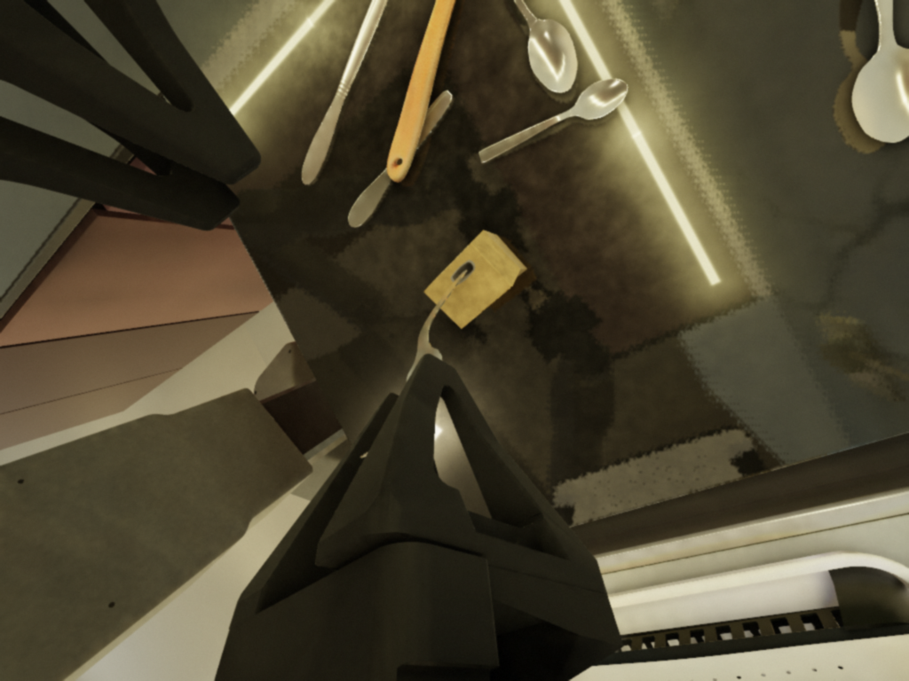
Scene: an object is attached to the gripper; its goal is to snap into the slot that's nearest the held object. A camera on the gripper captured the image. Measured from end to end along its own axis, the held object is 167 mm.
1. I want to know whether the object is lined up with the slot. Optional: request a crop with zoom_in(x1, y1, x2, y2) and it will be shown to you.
zoom_in(390, 210, 490, 310)
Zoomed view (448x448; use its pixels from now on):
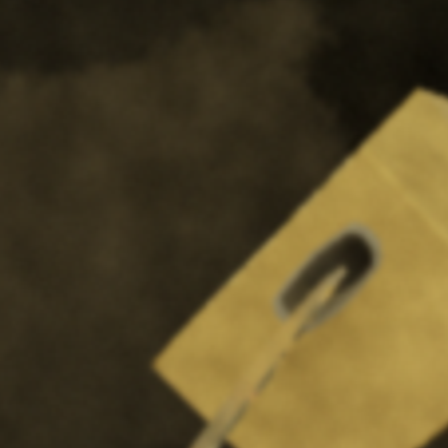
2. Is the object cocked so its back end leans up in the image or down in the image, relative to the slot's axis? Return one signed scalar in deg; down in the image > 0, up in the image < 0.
-4
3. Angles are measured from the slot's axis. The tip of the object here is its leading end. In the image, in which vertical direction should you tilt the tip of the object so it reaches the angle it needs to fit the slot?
Up
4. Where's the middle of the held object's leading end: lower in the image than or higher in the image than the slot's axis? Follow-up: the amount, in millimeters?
0.3 mm lower
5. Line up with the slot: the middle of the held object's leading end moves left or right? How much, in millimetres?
0.1 mm right
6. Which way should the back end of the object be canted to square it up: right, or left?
It should be canted left.
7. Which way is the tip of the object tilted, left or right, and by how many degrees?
Left, 7 degrees
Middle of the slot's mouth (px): x=327, y=279
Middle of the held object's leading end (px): x=325, y=284
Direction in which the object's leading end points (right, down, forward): [0.18, -0.45, 0.87]
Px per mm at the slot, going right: 6.2
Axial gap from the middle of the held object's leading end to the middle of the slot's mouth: 1.2 mm
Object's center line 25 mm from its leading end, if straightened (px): x=274, y=345
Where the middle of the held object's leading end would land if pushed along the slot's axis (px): x=327, y=281
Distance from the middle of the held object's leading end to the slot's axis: 0.3 mm
